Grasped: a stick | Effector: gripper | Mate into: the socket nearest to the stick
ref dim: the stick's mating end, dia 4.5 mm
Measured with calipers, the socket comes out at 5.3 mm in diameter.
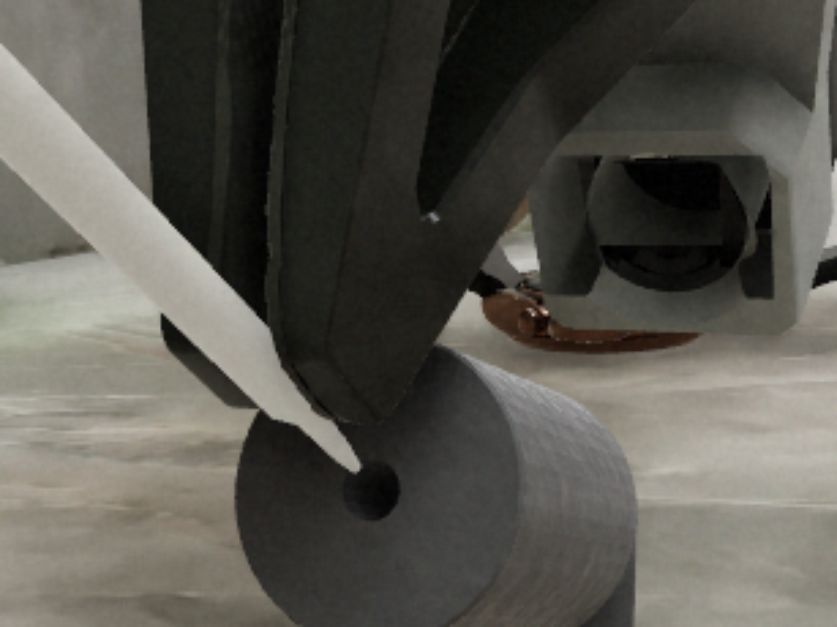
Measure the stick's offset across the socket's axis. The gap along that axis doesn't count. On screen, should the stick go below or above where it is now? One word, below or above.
below

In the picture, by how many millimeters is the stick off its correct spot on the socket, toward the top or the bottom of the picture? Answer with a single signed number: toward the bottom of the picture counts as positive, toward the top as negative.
-2 mm

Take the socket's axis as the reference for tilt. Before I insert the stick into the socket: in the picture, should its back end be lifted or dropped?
Dropped

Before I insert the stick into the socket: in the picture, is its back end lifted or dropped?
Lifted
